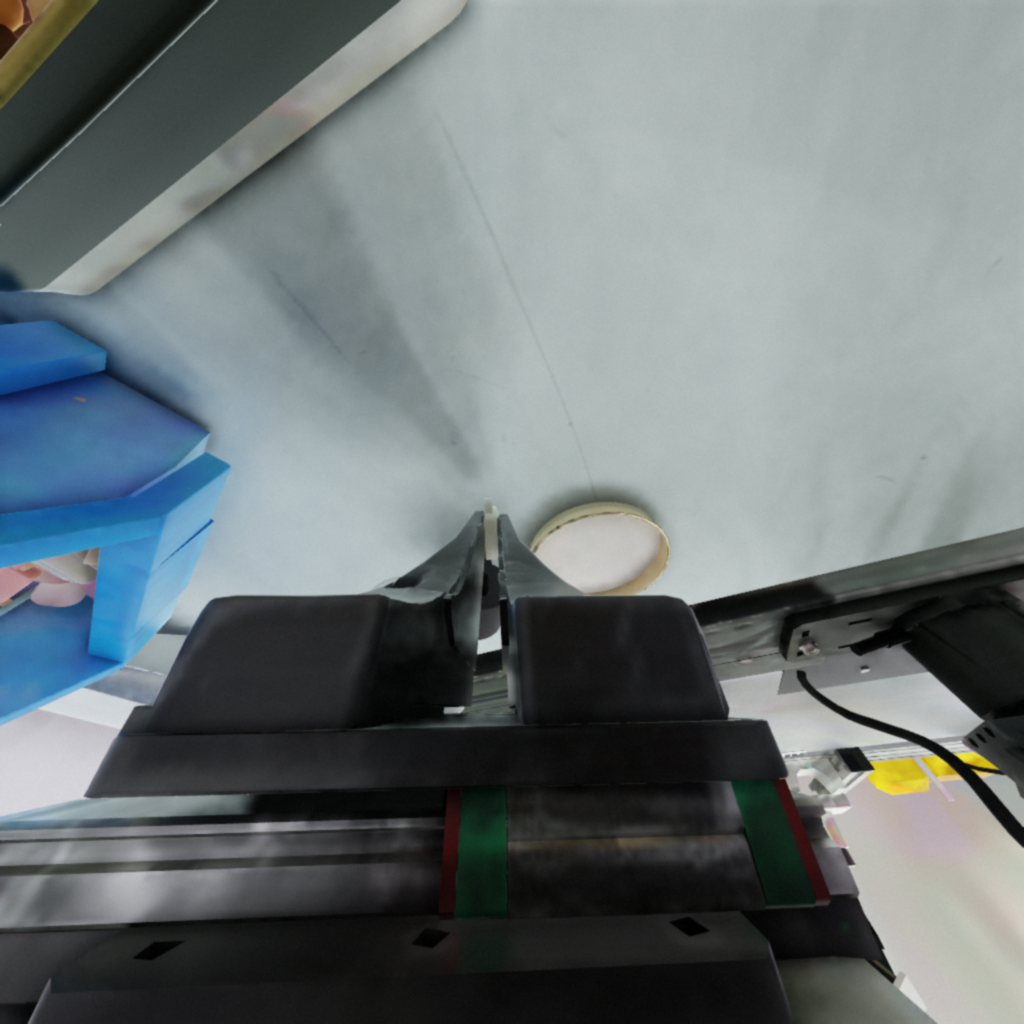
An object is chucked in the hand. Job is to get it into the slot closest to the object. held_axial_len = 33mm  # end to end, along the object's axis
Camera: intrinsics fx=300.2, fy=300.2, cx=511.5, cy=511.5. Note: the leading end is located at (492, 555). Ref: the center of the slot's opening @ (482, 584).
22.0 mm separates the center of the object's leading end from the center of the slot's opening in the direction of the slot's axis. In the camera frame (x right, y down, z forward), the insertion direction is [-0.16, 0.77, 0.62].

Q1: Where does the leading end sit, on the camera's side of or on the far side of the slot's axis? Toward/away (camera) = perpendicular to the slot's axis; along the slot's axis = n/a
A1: Far side
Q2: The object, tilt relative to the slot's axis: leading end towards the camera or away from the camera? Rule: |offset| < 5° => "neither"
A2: Towards
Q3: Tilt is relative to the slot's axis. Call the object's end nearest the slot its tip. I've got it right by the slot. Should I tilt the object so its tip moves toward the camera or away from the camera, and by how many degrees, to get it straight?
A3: Tip away from the camera, 8°
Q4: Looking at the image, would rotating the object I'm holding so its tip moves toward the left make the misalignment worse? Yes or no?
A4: No
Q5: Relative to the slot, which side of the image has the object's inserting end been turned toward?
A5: Right
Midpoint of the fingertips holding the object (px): (491, 510)
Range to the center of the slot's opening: 17.2 cm
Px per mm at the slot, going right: 1.8
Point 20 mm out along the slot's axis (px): (486, 560)
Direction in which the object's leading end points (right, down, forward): [-0.01, 0.86, 0.51]
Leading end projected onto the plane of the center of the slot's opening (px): (487, 581)
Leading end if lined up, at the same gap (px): (486, 557)
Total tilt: 12°
